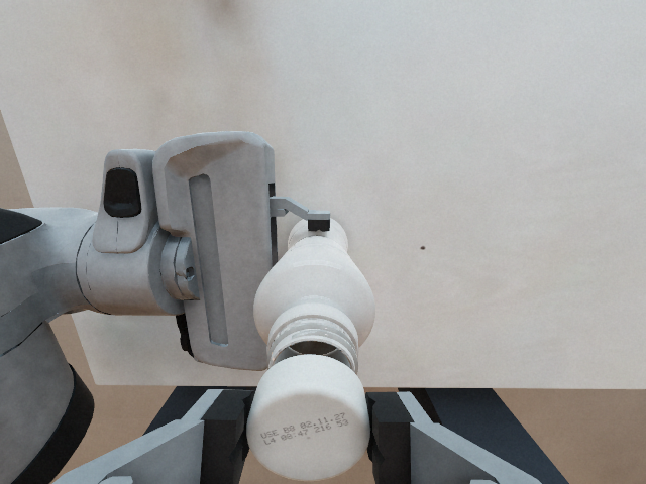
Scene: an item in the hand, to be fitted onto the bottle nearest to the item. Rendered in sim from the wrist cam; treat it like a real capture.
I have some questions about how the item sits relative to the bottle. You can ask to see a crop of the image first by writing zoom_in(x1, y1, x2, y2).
zoom_in(220, 270, 390, 440)
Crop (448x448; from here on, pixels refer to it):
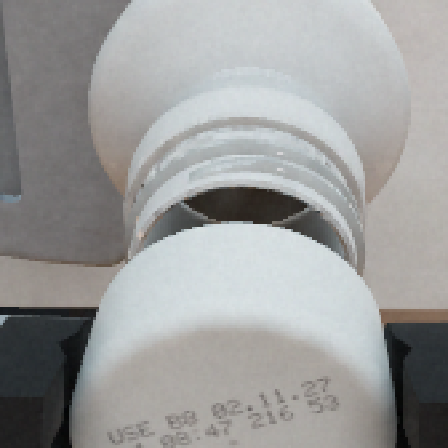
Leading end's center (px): [238, 341]
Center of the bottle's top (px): [242, 276]
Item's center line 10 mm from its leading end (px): [234, 420]
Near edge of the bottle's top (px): [247, 178]
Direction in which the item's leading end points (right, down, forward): [0.00, -0.24, 0.97]
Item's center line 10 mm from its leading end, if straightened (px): [234, 422]
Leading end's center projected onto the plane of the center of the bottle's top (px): [240, 299]
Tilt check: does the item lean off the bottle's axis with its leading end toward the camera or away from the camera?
Away
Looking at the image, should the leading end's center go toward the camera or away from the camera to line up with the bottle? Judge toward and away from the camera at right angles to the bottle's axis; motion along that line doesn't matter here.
Toward
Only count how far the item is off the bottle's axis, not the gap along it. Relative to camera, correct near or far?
Near
